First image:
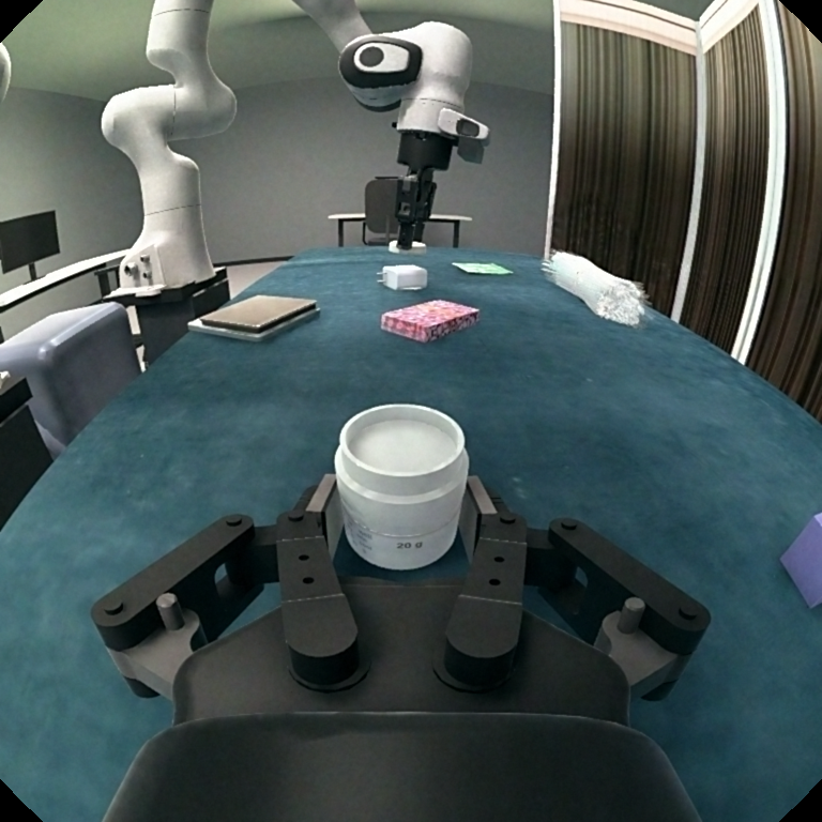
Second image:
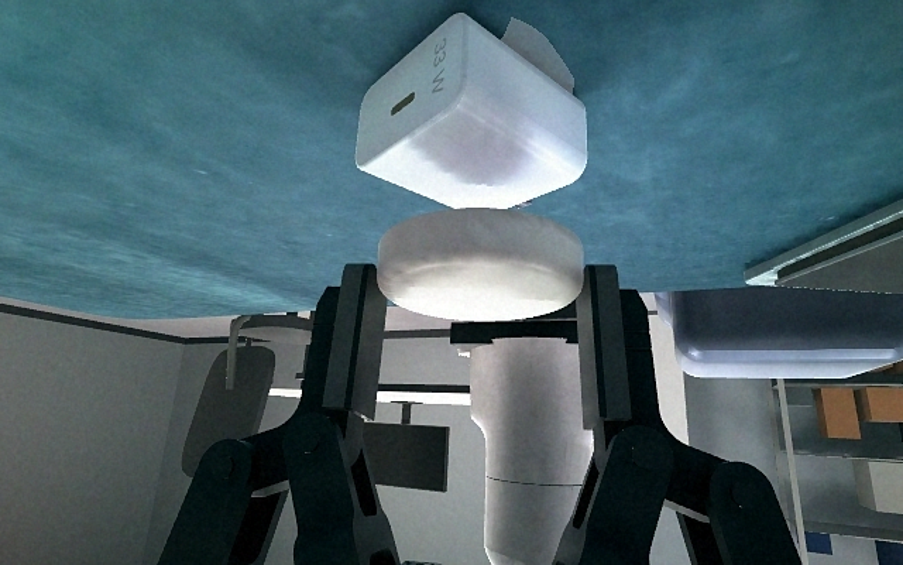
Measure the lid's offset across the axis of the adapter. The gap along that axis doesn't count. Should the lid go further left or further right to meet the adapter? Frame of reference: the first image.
left
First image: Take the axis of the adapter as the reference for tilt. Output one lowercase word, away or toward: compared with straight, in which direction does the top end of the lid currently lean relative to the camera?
toward
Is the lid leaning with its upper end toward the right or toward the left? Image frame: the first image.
Its upper end is leaning toward the right.
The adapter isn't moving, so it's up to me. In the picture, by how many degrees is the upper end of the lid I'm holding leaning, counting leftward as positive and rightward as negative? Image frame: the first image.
-3°
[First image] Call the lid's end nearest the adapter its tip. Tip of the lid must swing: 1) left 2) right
2
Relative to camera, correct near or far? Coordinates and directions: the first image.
Far
